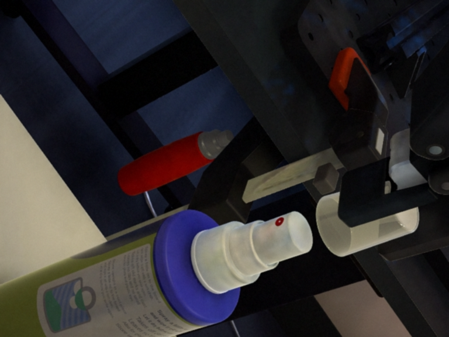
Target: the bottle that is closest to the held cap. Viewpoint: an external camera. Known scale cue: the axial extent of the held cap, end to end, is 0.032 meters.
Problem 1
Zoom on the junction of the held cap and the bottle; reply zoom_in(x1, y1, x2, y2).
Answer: zoom_in(260, 180, 360, 280)
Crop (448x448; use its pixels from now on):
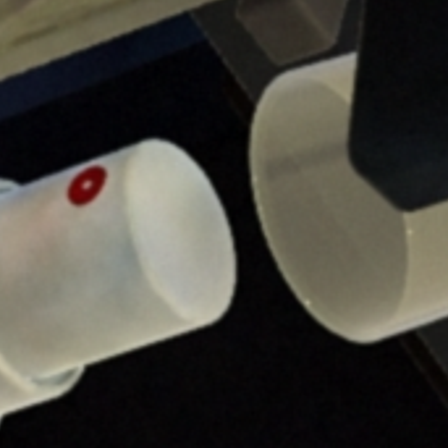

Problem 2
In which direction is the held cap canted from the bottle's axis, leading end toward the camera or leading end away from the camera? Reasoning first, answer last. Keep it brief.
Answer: Leading end at (332, 205)
10 mm back along its center line: (429, 174)
If it were straight, that would be at (430, 171)
The difference has a component of 2.4 px toward the camera
At about 5.22 px/mm, that's 2.4 / 5.22 = 0.5 mm
Its back end leans asin(0.5 / 10) = 3° that way, so its leading end points away from the camera
Final answer: Away

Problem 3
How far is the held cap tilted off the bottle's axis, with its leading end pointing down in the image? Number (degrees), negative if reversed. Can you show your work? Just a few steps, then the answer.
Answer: Leading end at (332, 205)
10 mm back along its center line: (429, 174)
If it were straight, that would be at (430, 171)
The difference has a component of 2.6 px down in the image
At about 11.77 px/mm, that's 2.6 / 11.77 = 0.2 mm
Its back end leans asin(0.2 / 10) = 1° that way, so its leading end points up in the image
Final answer: -1

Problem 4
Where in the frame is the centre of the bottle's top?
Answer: (184, 229)

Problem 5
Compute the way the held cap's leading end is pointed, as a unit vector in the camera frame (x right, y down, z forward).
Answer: [-0.75, 0.30, 0.59]

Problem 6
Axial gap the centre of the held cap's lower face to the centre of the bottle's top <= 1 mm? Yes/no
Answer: No

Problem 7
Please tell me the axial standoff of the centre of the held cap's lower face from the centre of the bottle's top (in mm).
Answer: 14.9 mm

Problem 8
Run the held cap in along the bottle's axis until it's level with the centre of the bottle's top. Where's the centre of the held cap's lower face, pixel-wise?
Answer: (191, 253)

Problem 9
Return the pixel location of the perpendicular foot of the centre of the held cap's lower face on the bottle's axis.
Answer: (325, 180)

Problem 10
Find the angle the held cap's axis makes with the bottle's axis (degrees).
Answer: 3 deg
